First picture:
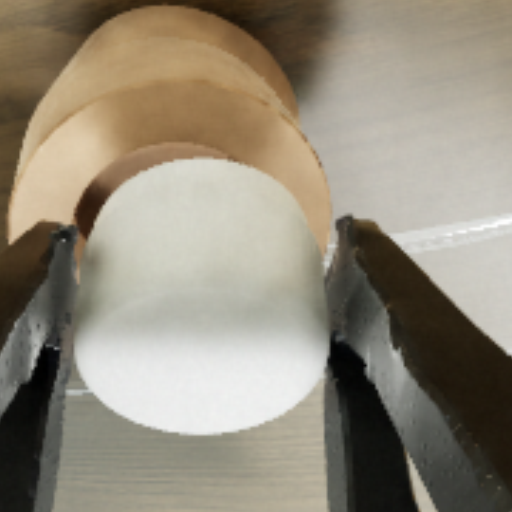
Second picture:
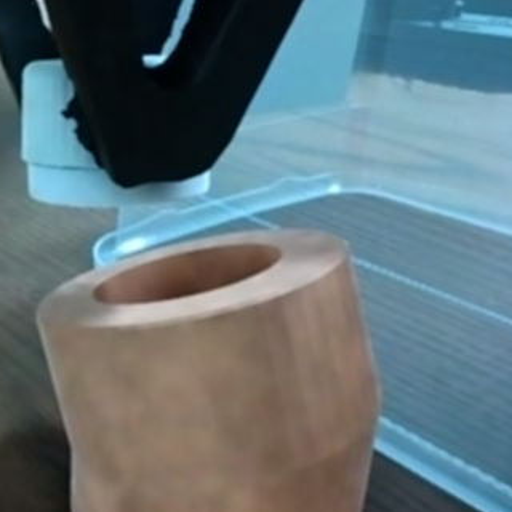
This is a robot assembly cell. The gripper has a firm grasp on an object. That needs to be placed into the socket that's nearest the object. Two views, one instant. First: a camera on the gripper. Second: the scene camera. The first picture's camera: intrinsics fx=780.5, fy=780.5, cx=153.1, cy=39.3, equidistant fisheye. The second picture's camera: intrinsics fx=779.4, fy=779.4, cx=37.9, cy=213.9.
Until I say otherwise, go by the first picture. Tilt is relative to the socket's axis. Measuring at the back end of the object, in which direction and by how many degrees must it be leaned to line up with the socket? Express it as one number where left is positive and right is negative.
-9°
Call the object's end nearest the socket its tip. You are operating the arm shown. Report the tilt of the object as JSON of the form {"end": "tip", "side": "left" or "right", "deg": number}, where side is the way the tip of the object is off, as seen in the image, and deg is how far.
{"end": "tip", "side": "right", "deg": 9}
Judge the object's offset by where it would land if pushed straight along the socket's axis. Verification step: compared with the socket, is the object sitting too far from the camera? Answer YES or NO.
NO
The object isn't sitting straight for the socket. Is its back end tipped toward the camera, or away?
Away
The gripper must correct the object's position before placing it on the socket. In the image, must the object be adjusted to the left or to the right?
To the left
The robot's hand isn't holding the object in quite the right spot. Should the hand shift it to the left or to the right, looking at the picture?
It should shift it to the left.
